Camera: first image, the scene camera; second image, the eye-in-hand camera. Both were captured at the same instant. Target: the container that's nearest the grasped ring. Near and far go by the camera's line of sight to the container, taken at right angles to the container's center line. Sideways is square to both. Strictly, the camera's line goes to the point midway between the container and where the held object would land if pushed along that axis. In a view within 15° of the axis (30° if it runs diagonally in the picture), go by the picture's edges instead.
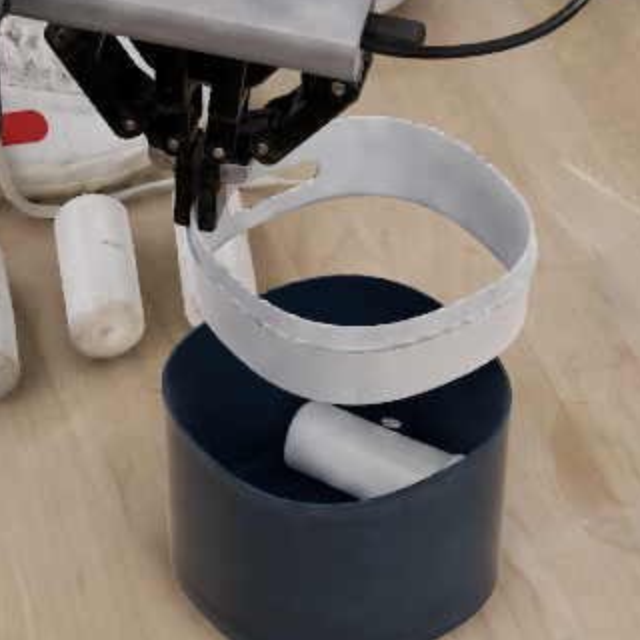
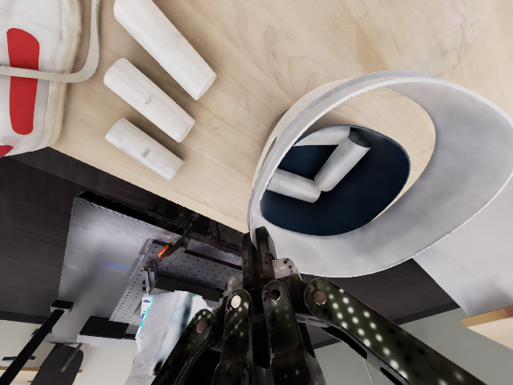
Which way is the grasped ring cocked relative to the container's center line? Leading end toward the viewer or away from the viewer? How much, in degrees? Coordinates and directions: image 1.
Toward, 0.8°
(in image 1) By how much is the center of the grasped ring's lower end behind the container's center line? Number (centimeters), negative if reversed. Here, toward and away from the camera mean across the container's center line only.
3.3
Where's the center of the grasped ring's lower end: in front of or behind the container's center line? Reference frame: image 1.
Behind
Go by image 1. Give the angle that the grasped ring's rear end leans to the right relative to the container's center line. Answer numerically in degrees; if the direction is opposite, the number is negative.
0.8
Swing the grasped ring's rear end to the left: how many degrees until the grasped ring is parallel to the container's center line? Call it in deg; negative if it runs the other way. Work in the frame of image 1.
0.8
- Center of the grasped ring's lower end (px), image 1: (360, 296)
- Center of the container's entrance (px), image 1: (336, 387)
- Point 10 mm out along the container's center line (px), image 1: (336, 368)
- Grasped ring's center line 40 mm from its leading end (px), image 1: (362, 220)
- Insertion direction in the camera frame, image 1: [-0.03, 0.77, 0.64]
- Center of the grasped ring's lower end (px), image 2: (336, 181)
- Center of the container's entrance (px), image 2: (329, 197)
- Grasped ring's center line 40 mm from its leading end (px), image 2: (365, 217)
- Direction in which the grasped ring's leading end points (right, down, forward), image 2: [-0.04, -0.59, 0.81]
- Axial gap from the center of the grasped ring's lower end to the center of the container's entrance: 2.0 cm
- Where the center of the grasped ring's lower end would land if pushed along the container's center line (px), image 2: (326, 168)
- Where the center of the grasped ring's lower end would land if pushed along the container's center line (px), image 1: (359, 334)
